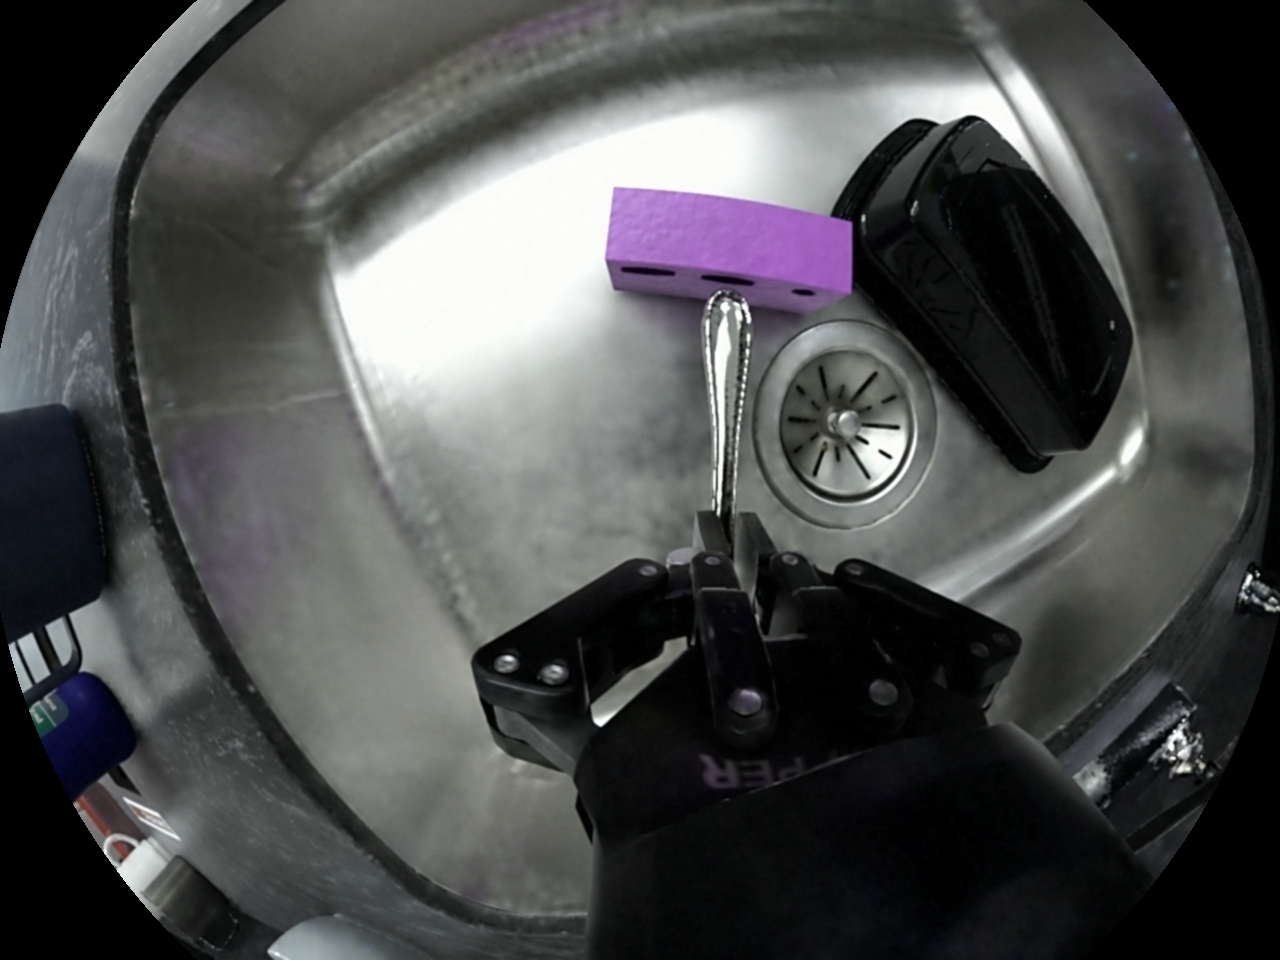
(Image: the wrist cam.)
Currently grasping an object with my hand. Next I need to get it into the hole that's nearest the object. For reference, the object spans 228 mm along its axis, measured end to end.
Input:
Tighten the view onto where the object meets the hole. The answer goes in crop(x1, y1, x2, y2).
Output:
crop(600, 220, 870, 490)
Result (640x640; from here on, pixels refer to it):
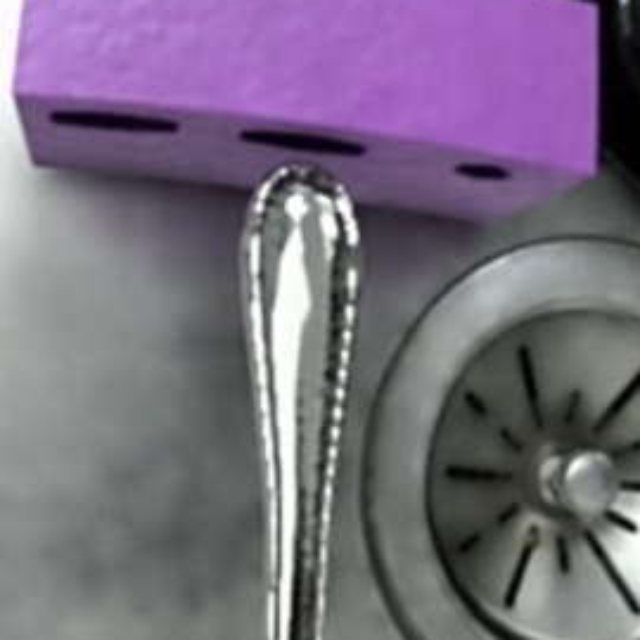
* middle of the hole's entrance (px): (304, 142)
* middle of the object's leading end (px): (300, 167)
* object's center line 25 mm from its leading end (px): (301, 301)
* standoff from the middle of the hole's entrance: 4.6 mm
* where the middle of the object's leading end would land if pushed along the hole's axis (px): (302, 142)
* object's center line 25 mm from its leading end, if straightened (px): (289, 305)
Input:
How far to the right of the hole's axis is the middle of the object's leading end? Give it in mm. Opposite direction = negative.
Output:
-0.3
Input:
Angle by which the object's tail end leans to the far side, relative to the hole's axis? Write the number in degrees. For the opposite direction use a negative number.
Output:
-10
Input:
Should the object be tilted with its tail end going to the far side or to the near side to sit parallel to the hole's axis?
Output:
far side
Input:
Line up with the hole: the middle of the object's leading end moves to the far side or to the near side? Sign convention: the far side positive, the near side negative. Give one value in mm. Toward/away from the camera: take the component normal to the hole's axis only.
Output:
0.1
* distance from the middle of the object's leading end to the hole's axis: 0.3 mm
